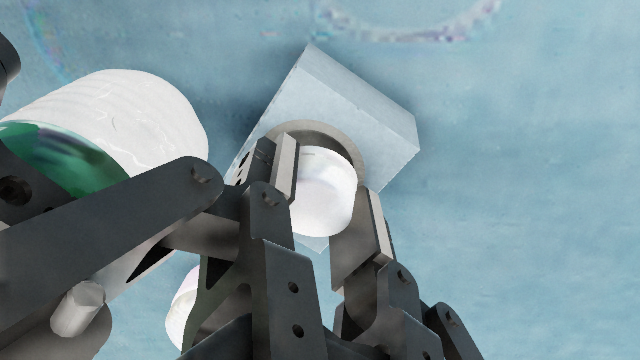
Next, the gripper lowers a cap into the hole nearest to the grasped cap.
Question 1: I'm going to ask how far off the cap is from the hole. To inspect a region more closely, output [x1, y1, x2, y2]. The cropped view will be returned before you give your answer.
[230, 50, 440, 260]
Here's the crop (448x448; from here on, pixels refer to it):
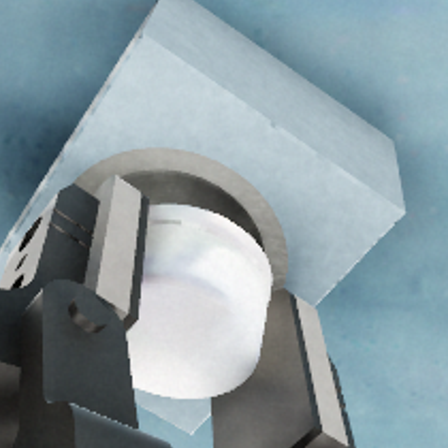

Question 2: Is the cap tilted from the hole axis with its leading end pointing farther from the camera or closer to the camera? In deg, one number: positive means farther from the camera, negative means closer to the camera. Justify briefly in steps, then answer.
If it were straight, the cap would be seen about 33° from end-on
It's seen about 46° from end-on
Its rear end leans 46 - 33 = 13° farther from the camera, so its leading end points closer to the camera
=> -13

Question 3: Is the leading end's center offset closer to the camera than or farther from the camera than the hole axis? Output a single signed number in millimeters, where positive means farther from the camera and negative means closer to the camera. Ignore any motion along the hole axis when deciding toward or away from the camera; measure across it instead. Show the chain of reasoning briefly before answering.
Leading end at (187, 264), hole at (168, 256)
Gap along the axis ≈ 4.7 mm
Pushed straight in, it lands at (191, 251)
Its miss has a component of 10.5 px closer to the camera
Scale that way ≈ 4.62 px/mm
Offset = 10.5 / 4.62 = 2.3 mm
=> -2.3

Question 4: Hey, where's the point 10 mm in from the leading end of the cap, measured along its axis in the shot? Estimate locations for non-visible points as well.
(177, 306)

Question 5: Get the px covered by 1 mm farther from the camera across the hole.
4.6

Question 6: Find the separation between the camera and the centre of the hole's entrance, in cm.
15.8 cm

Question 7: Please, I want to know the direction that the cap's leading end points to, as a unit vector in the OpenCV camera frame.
[0.18, -0.71, 0.69]
